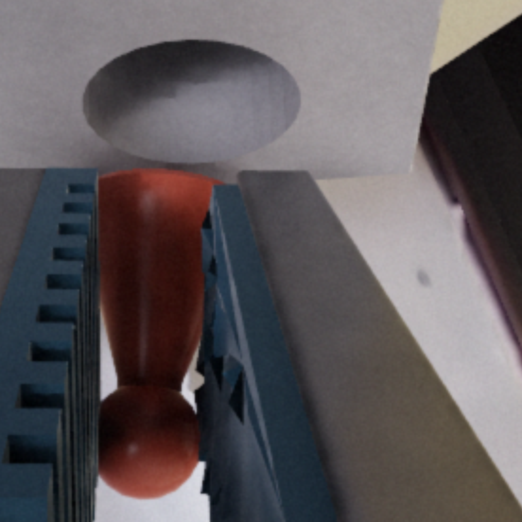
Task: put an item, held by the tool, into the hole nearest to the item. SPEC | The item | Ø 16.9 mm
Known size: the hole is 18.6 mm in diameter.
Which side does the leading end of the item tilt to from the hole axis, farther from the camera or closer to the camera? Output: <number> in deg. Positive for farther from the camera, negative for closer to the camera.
-5.3
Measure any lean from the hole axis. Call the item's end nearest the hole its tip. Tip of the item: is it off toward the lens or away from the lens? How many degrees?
Toward the lens, 5.3°
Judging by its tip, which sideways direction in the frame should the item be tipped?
Left
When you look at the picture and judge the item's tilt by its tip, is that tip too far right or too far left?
The tip is too far right.
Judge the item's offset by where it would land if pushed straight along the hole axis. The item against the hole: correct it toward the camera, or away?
toward the camera
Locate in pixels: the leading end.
x=163, y=204
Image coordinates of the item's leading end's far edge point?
x=165, y=236
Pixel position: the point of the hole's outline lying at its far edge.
x=190, y=163
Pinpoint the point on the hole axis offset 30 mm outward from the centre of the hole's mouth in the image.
x=196, y=459
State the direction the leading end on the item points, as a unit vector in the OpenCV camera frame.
[0.08, -0.93, 0.36]
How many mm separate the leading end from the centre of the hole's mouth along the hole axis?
4.5 mm
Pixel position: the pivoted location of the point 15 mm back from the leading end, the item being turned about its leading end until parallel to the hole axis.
x=163, y=359
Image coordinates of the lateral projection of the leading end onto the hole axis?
x=191, y=153
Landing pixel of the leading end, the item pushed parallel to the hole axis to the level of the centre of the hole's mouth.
x=163, y=162
